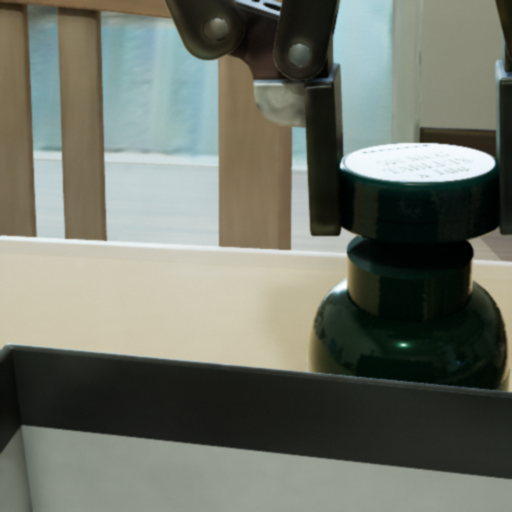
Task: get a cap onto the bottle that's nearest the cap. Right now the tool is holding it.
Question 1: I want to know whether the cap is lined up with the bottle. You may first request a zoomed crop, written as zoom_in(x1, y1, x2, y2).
zoom_in(242, 100, 512, 370)
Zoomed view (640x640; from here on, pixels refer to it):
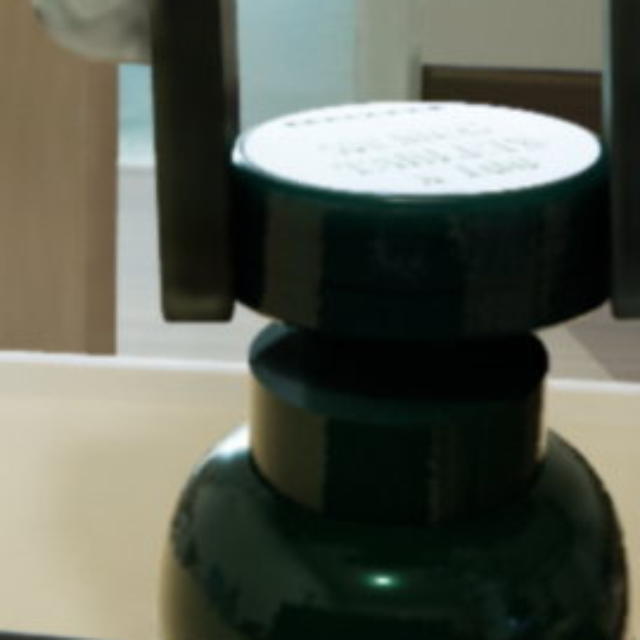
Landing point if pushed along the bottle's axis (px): x=416, y=347
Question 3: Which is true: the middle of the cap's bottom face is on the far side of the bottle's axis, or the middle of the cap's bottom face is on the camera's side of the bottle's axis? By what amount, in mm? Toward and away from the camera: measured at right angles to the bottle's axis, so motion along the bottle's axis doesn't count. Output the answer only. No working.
2 mm to the far side
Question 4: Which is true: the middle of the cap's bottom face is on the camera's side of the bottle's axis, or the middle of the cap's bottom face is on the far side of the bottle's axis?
Far side
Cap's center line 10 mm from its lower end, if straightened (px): x=419, y=191
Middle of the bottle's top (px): x=397, y=356
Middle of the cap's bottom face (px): x=417, y=282
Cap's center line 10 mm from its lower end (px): x=419, y=187
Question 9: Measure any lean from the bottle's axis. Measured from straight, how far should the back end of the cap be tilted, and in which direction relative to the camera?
7.4°, toward the camera
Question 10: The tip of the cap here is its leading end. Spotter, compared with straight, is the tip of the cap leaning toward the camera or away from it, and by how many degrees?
Toward the camera, 7.4°
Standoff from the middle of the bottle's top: 7 mm
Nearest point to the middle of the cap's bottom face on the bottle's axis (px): x=399, y=292
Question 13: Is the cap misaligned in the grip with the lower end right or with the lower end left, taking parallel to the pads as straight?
Left
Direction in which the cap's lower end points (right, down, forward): [0.02, 0.95, 0.33]
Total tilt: 7.4°
